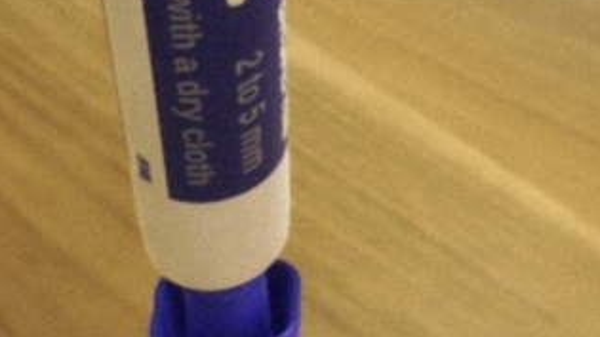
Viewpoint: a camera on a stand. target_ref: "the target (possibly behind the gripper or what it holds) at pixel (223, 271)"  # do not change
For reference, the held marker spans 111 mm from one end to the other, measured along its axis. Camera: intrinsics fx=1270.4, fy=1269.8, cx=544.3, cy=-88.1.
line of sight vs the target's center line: 42°
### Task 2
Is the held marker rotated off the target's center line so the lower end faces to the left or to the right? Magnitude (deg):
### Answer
0°
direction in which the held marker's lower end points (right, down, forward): [-0.12, 0.74, 0.66]
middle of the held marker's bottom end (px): (217, 228)
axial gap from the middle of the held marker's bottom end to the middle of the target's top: 7.8 mm
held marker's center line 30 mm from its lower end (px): (201, 63)
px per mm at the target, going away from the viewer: 6.1
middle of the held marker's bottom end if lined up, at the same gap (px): (218, 226)
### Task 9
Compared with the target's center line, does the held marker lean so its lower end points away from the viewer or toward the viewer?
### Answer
away
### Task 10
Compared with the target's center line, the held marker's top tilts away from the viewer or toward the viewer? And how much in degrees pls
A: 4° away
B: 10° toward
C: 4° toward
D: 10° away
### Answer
B
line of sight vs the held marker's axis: 35°
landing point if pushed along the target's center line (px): (221, 273)
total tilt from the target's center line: 10°
